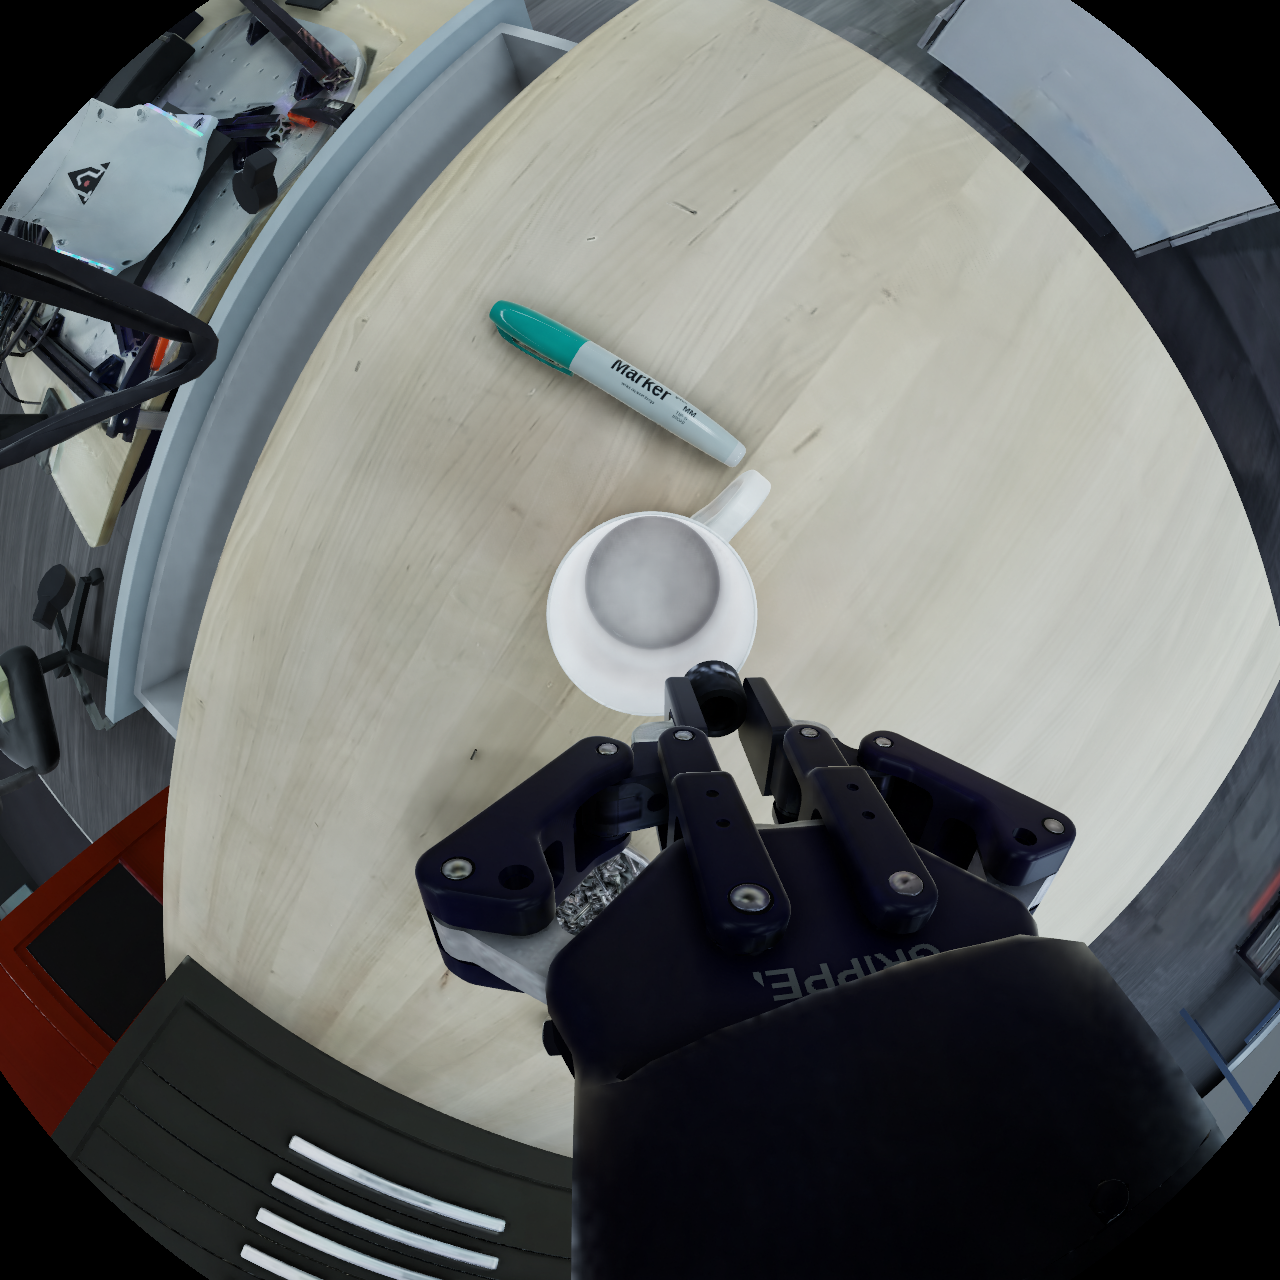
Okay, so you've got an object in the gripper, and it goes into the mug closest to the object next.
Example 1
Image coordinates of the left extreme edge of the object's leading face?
(680, 691)

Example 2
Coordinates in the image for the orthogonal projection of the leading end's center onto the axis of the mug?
(651, 623)

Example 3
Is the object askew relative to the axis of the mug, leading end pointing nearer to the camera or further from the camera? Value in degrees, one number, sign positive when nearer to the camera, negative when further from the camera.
10

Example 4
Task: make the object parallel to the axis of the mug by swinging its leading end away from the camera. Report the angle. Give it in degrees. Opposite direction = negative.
10

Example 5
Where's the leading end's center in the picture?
(710, 686)

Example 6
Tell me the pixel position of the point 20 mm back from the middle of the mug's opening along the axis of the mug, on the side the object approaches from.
(651, 634)

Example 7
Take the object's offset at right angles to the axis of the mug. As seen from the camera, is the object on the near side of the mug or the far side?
far

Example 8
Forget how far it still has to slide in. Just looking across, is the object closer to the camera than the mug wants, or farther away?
farther away

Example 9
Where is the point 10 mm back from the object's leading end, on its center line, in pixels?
(714, 702)

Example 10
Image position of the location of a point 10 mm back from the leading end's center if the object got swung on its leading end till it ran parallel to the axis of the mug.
(713, 697)

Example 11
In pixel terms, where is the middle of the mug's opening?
(651, 618)

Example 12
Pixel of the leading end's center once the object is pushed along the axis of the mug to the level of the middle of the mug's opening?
(708, 680)

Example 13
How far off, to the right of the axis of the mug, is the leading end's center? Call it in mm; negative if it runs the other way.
16.4

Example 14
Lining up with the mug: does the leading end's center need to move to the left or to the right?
Left
